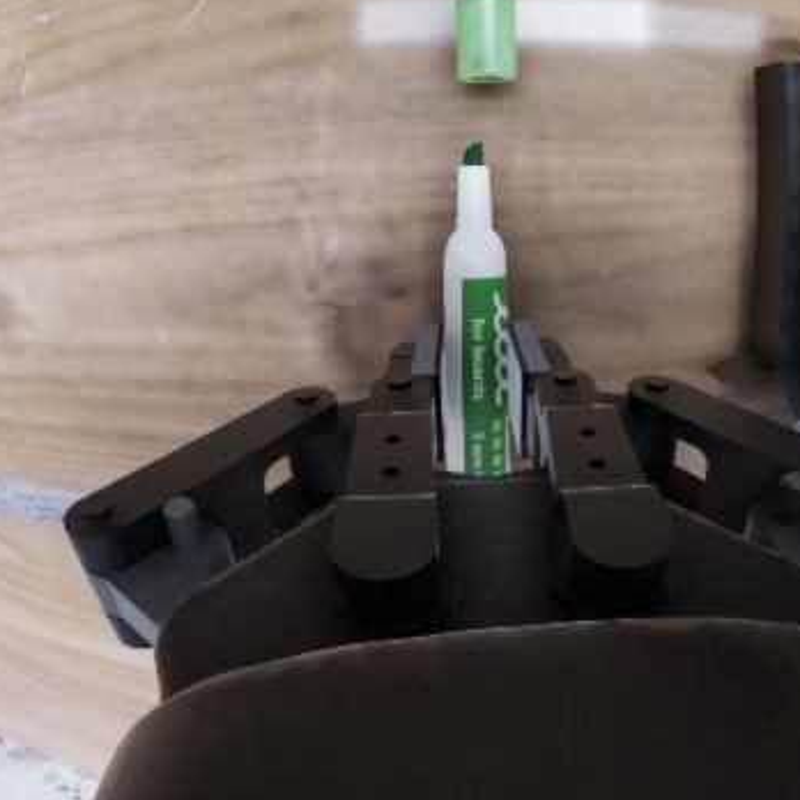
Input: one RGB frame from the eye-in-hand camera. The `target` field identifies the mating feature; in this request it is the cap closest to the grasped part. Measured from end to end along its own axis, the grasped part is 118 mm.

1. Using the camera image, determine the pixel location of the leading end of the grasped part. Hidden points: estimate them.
(476, 141)
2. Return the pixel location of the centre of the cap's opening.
(487, 79)
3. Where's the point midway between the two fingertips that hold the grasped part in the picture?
(476, 366)
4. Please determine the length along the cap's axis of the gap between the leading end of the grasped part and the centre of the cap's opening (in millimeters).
17.4 mm
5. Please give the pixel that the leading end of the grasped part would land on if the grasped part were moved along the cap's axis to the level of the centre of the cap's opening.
(474, 75)
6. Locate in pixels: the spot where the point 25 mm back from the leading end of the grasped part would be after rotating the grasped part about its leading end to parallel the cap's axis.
(478, 235)
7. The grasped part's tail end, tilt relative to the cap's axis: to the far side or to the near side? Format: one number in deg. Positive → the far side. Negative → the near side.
-5.5
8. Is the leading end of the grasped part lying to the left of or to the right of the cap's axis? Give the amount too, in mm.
left, 3.4 mm
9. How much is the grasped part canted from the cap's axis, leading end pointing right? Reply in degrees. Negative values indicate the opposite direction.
0.1
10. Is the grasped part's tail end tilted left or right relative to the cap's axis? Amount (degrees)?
left, 0.1 deg
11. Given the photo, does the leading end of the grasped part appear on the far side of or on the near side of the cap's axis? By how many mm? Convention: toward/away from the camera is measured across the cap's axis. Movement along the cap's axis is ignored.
Hard to tell from this view: somewhere between 20.0 mm to the near side and 0.0 mm. I'd look again from closer, or from another side.
